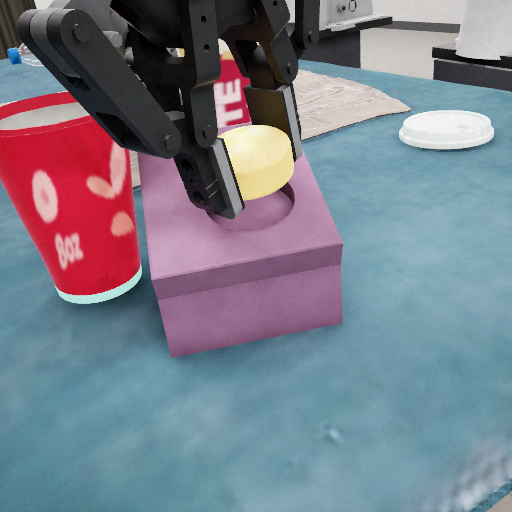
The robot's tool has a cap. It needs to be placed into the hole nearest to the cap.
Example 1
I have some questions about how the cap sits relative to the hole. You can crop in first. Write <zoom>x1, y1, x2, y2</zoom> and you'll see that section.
<zoom>160, 110, 370, 320</zoom>
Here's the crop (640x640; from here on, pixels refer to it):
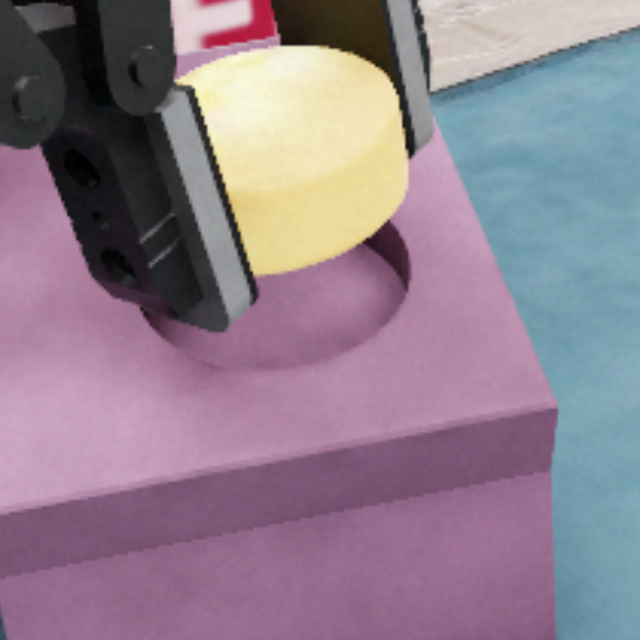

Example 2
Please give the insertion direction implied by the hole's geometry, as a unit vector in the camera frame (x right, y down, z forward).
[0.04, 0.64, 0.77]

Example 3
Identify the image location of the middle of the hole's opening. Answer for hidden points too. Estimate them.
[272, 270]

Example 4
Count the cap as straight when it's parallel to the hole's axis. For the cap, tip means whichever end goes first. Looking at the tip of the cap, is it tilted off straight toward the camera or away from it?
Toward

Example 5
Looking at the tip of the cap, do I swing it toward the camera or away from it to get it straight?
Away

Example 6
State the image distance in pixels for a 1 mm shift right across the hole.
6.2

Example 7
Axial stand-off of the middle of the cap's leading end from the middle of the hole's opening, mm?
16 mm

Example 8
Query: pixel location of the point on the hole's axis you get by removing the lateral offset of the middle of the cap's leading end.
[267, 195]

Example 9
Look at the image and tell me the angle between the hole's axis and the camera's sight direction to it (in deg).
46.2

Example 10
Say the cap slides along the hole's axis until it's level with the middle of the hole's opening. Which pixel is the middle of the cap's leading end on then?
[286, 279]

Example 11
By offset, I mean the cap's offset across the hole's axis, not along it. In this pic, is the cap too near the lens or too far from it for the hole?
Too near

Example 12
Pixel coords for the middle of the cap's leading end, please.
[282, 204]

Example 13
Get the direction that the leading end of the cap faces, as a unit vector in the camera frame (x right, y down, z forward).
[0.17, 0.72, 0.67]

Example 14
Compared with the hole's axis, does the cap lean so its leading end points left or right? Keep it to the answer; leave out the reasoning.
Right

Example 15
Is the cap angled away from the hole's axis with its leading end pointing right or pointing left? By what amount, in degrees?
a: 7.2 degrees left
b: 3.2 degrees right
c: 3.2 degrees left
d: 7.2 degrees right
d
